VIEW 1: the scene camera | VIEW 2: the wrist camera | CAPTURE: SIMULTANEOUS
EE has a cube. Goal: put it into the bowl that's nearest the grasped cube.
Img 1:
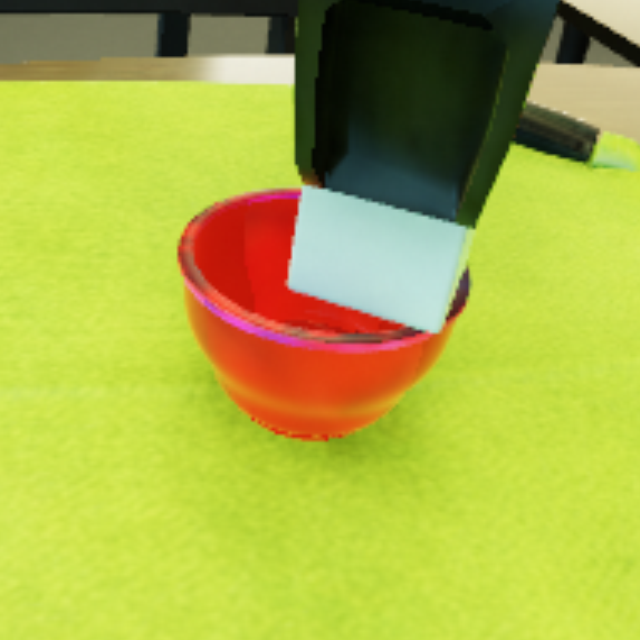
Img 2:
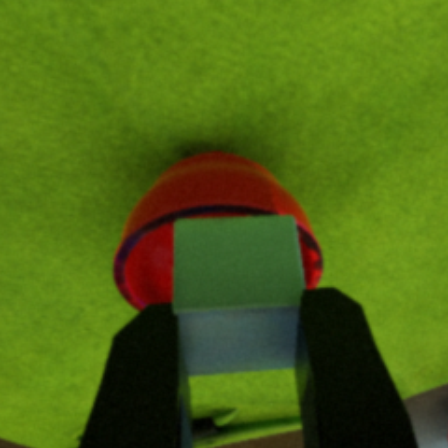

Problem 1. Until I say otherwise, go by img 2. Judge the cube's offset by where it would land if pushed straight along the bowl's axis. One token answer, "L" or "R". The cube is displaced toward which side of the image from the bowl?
R
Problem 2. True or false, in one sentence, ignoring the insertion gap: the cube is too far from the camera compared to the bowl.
False, it is not too far from the camera.
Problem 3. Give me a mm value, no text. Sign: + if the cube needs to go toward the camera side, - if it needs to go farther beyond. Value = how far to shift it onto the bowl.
-10.0
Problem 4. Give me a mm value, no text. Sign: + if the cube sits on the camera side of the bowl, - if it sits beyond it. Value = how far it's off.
10.0
